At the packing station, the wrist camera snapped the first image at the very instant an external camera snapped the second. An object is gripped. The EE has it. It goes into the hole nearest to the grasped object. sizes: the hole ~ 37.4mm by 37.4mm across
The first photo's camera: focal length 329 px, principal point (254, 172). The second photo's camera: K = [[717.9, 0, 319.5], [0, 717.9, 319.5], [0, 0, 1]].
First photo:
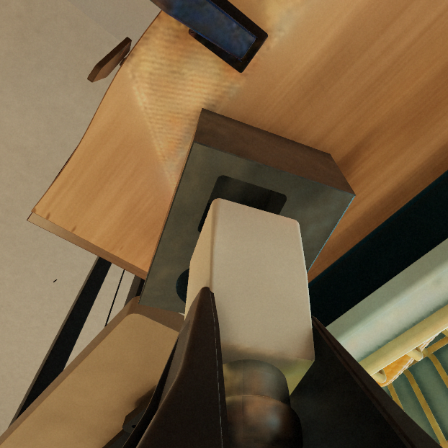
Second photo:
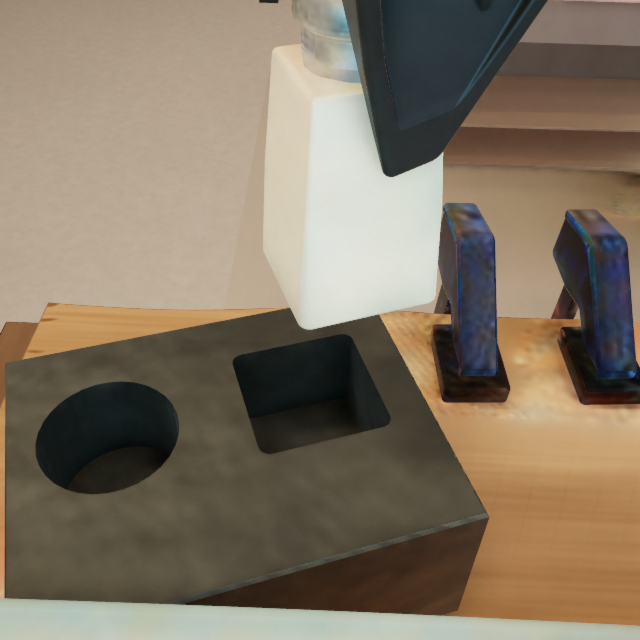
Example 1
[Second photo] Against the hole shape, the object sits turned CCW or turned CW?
CCW
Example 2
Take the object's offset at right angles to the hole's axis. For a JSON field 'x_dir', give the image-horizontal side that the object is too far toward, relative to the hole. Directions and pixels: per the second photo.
right
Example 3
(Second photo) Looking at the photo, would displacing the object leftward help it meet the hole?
Yes
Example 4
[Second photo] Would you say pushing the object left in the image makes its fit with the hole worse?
No
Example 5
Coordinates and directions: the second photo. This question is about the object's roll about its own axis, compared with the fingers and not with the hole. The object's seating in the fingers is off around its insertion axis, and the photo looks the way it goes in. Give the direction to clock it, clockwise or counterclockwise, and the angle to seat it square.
clockwise, 2°
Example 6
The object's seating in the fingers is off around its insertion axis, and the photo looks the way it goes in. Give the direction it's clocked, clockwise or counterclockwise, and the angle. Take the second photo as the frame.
counterclockwise, 2°
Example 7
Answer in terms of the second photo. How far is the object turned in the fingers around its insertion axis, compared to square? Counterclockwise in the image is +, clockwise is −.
2°
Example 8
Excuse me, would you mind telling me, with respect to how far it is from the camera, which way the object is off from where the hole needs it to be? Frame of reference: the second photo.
Too far from the camera
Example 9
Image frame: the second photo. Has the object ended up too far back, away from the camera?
Yes
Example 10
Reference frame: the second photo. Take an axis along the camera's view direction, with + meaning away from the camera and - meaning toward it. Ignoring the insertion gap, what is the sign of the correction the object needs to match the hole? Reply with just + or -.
-
